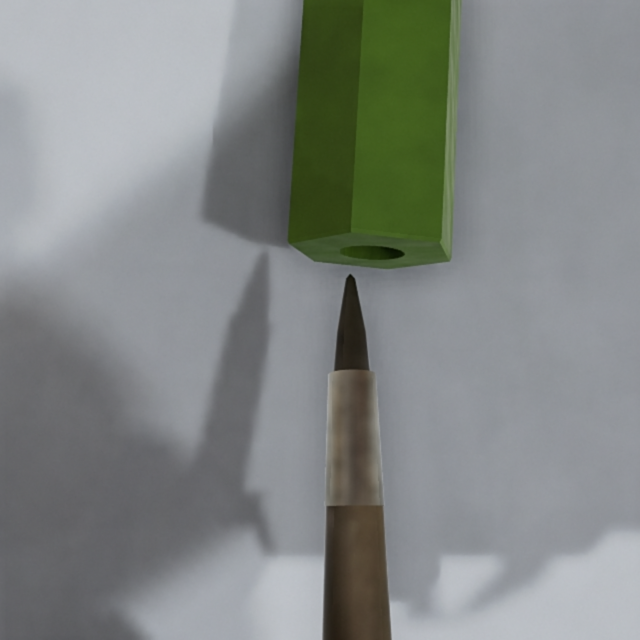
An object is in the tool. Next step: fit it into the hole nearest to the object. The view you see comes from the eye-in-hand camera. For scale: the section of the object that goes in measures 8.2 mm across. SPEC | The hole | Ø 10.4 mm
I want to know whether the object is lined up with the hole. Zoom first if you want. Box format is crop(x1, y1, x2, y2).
crop(210, 190, 460, 440)
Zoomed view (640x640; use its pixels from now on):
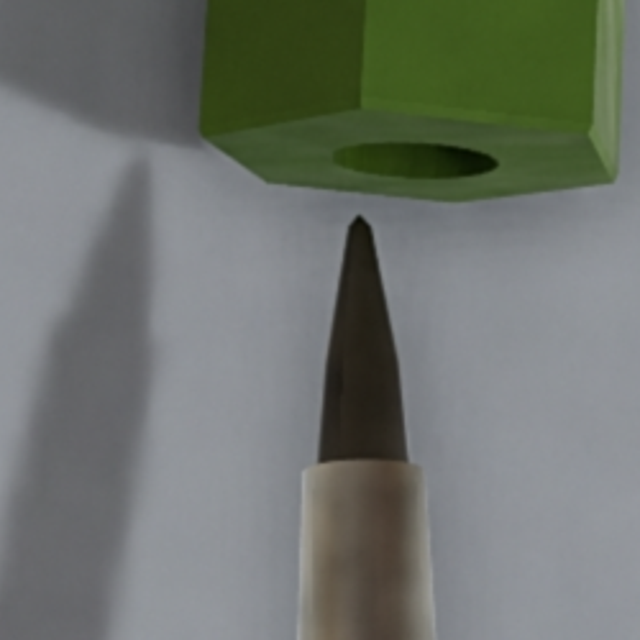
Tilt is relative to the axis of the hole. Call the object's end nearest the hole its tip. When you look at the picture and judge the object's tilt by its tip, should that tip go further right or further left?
The tip should go further right.
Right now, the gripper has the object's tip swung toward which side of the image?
Left
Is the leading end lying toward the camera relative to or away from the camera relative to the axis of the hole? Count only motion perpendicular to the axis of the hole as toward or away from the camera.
Away
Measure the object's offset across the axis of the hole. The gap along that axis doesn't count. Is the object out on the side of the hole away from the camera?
Yes
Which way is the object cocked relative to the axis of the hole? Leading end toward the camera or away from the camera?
Away
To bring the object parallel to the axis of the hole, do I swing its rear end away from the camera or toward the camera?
Away
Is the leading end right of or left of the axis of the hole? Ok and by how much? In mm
Left, 3.3 mm
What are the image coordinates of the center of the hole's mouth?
[413, 161]
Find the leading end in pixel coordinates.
[359, 213]
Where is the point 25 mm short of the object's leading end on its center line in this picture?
[366, 605]
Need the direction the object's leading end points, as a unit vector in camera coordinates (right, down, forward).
[-0.01, -0.96, 0.27]
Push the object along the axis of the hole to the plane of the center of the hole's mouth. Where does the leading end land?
[361, 170]
